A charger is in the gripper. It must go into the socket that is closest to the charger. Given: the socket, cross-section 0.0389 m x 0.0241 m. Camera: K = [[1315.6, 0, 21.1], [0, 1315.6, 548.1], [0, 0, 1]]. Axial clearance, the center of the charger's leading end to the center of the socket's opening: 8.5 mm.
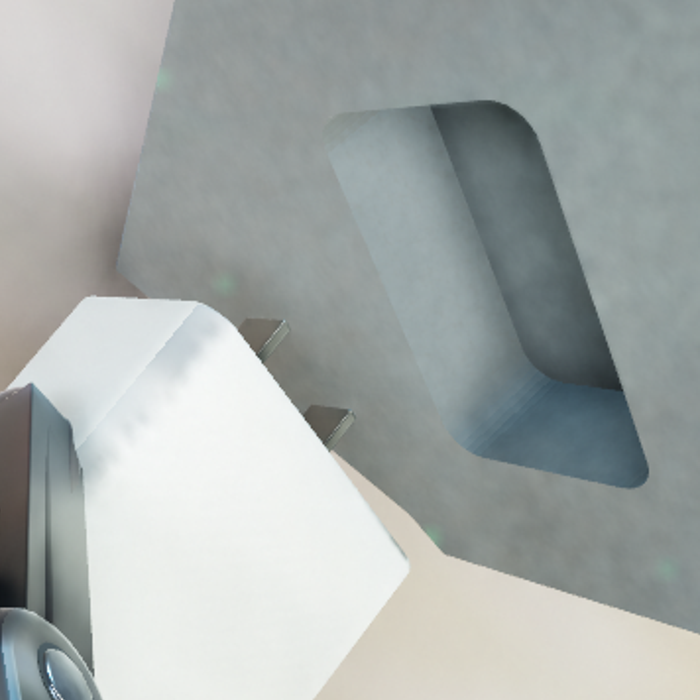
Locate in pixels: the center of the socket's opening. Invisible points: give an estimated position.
(483, 303)
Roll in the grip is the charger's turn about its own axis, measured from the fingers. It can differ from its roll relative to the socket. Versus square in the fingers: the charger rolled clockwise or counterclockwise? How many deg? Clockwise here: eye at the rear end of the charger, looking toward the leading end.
clockwise, 2°
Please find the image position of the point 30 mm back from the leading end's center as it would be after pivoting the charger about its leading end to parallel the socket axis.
(82, 558)
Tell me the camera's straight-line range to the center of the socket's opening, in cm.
12.5 cm
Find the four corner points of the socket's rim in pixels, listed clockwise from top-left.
(310, 114), (524, 97), (659, 496), (453, 451)
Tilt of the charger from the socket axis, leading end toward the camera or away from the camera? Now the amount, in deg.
toward, 4°
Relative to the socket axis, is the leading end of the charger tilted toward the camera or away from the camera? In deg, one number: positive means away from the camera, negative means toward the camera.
-4
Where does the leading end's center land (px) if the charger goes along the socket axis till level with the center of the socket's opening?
(360, 316)
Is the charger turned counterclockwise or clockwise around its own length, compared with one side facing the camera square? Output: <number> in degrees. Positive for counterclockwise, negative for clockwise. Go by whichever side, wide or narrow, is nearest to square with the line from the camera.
-35
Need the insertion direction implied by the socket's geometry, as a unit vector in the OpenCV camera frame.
[0.74, -0.63, 0.24]
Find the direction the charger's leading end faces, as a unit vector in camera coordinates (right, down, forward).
[0.62, -0.76, 0.18]
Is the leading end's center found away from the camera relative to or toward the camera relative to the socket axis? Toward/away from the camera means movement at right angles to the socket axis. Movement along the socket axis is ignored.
away
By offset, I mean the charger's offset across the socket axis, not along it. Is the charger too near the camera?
No
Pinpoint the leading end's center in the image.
(302, 366)
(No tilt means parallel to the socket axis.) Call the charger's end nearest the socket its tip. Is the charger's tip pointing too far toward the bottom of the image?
No
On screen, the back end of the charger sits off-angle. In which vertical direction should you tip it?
Up
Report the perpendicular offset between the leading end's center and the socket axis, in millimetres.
17.6 mm
